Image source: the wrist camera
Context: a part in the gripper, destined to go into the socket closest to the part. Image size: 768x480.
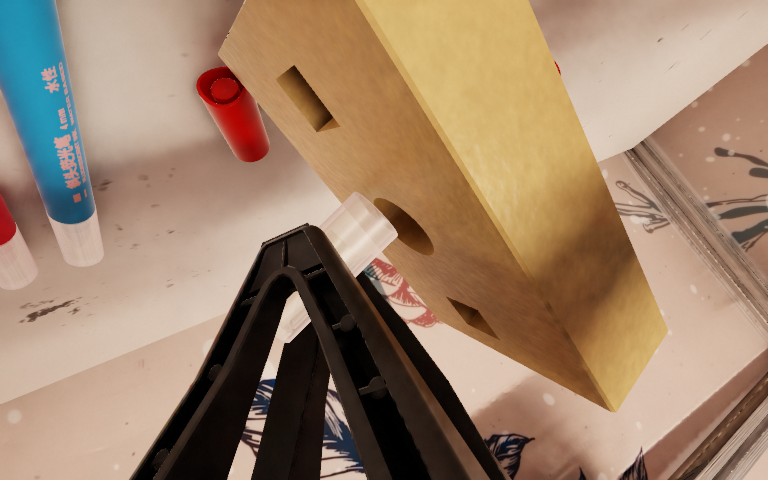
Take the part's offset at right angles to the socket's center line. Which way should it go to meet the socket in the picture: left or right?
Right
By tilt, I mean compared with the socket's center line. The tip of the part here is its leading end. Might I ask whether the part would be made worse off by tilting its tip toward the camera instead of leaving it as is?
Yes
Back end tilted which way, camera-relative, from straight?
Away from the camera.
